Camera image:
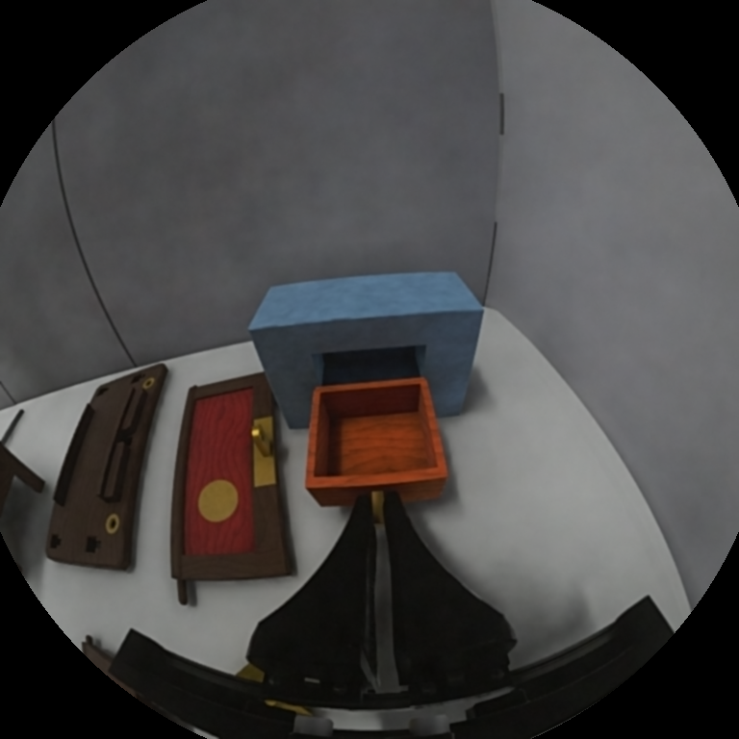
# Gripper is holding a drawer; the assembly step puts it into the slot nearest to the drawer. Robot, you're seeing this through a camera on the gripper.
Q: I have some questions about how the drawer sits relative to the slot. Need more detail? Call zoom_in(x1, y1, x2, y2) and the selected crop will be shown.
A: zoom_in(270, 250, 570, 550)
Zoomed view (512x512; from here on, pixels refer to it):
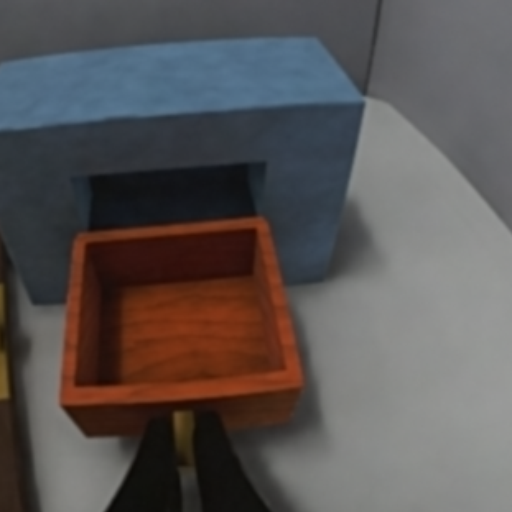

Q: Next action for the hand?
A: Tilt the drawer's rear end 3° nearer to the camera, pivoting on its leading end. Move the drawer 10.9 mm nearer to the camera. Then slide it straight in.

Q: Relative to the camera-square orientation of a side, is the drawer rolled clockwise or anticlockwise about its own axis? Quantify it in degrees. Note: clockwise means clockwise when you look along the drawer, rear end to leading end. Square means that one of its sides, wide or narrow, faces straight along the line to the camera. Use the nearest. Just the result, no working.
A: anticlockwise, 2°

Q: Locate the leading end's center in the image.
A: (173, 251)

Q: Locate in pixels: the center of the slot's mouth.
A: (171, 204)

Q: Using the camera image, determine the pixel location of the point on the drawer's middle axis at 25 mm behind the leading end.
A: (178, 325)

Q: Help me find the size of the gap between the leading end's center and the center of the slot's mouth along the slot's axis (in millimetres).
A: 8.6 mm

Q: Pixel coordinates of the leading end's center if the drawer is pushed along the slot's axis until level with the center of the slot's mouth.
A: (171, 231)

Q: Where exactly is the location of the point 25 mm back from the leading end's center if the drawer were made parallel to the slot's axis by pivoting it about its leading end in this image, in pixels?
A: (179, 322)
